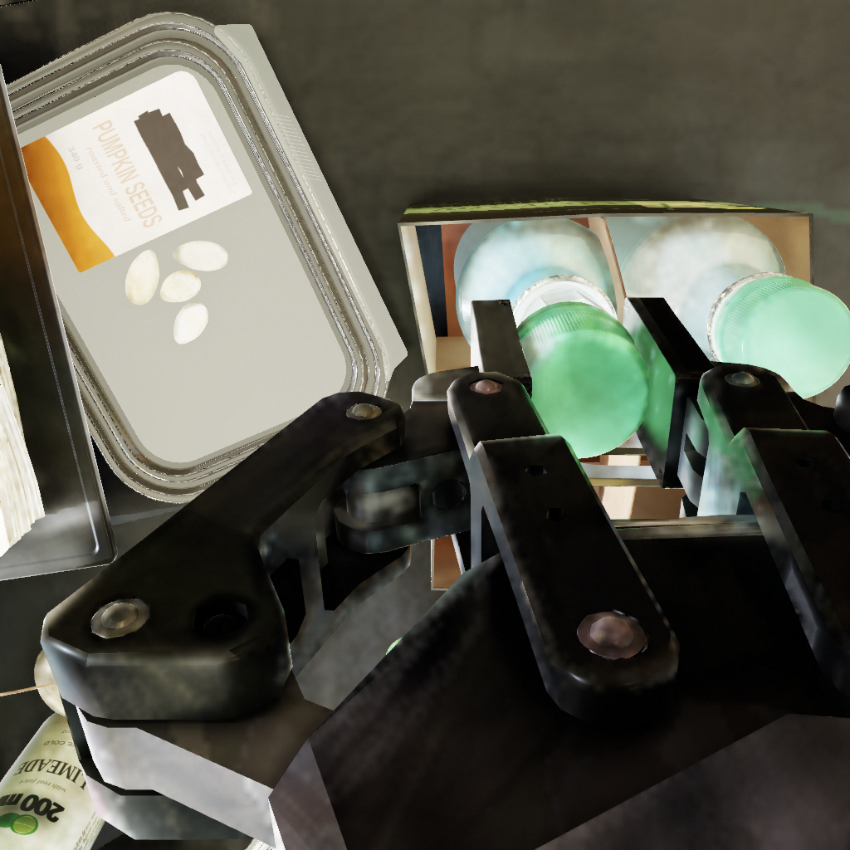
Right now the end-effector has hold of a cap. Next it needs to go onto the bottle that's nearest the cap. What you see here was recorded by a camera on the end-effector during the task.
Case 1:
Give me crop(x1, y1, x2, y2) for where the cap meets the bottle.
crop(470, 230, 680, 440)
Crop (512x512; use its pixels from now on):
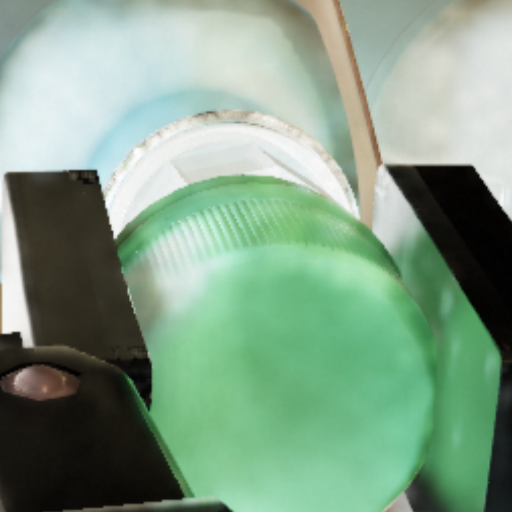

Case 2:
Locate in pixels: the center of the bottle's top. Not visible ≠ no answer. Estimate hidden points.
(252, 282)

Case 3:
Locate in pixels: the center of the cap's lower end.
(234, 321)

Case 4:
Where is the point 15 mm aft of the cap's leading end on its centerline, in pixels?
(267, 390)

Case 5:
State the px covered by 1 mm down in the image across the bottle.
11.0

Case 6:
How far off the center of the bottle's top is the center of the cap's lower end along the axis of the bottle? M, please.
Can't tell exactly when looking along the axis: roughly 0.0050 to 0.0250 m. A side view would help.

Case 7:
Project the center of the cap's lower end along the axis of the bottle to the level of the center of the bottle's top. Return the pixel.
(206, 278)

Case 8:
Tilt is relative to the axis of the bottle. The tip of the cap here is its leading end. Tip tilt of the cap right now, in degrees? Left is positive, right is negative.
+1.7°

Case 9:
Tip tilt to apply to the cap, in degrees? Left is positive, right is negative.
-1.7°

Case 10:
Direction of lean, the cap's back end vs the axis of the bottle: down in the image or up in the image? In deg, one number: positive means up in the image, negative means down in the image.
-7.8

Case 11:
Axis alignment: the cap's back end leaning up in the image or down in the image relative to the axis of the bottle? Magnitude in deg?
Down, 7.8°

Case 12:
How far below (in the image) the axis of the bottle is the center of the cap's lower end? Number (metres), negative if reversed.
-0.0003

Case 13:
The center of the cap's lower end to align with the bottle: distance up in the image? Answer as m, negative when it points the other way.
-0.0003
